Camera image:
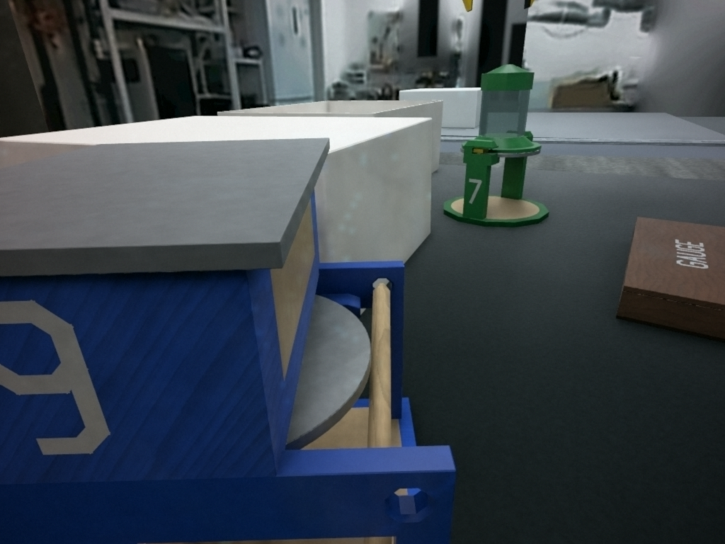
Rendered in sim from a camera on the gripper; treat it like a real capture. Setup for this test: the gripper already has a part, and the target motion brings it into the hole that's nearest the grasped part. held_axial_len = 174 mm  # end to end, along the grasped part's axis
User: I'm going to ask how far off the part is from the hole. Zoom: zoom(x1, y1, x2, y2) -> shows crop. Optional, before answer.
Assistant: zoom(340, 240, 440, 340)
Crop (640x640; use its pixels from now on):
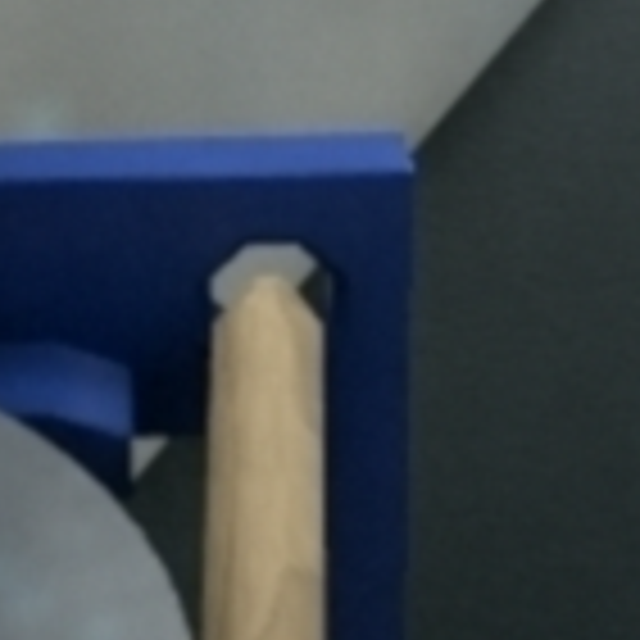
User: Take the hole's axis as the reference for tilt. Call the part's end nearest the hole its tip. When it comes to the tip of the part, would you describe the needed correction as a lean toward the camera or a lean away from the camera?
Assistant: Away
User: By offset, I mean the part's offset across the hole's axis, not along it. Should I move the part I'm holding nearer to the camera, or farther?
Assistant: I should move it farther.
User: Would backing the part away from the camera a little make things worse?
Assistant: No
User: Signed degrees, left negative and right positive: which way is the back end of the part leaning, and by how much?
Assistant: -5°
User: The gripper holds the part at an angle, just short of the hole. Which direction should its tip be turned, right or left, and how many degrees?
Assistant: Left, 5 degrees
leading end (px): (268, 289)
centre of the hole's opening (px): (273, 306)
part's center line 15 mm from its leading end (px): (266, 425)
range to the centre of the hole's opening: 21.5 cm
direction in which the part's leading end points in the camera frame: [0.04, -0.63, 0.78]
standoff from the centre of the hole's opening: 0.26 cm
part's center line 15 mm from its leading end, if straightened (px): (279, 382)
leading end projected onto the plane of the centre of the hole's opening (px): (266, 275)
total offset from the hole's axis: 0.28 cm
